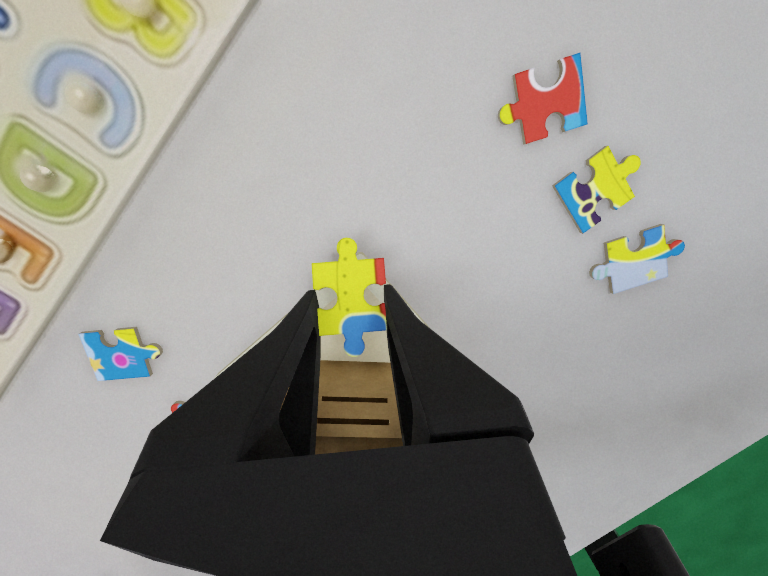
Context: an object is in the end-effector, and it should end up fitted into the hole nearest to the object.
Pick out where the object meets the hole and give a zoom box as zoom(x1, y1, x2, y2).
zoom(220, 140, 520, 440)
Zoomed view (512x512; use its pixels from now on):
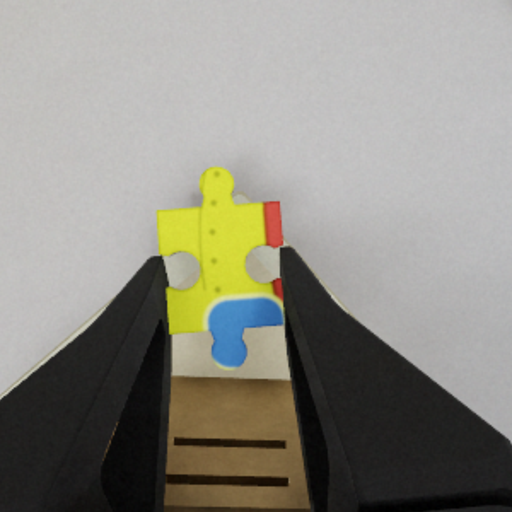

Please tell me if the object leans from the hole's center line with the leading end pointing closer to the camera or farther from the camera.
Closer

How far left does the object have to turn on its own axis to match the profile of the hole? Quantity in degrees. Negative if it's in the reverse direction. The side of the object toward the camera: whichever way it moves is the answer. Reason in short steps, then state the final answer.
Across its leading end, its midline runs from (217, 370) to (244, 368)
Matched to the hole, that would run from (217, 370) to (244, 368)
So it's rolled about 0°
Answer: 0

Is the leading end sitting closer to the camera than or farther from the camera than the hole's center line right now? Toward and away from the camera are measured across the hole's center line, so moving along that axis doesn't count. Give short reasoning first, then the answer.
Leading end at (230, 369), hole at (227, 480)
Gap along the axis ≈ 27.7 mm
Pushed straight in, it lands at (226, 469)
Its miss has a component of 10.6 px farther from the camera
Scale that way ≈ 2.79 px/mm
Offset = 10.6 / 2.79 = 3.8 mm
Answer: Farther

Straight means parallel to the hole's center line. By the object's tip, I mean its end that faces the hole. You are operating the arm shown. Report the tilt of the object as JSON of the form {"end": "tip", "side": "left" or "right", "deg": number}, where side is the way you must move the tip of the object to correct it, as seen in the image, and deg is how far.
{"end": "tip", "side": "left", "deg": 7}

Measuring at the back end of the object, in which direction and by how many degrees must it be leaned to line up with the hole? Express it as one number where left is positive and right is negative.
-7°

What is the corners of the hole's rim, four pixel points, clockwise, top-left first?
(165, 474), (288, 477), (289, 486), (163, 483)

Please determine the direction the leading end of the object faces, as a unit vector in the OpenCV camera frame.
[0.08, 0.99, -0.07]

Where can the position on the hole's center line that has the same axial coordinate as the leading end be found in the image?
(231, 378)

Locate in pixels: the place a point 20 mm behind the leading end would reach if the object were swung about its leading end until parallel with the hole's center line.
(233, 289)
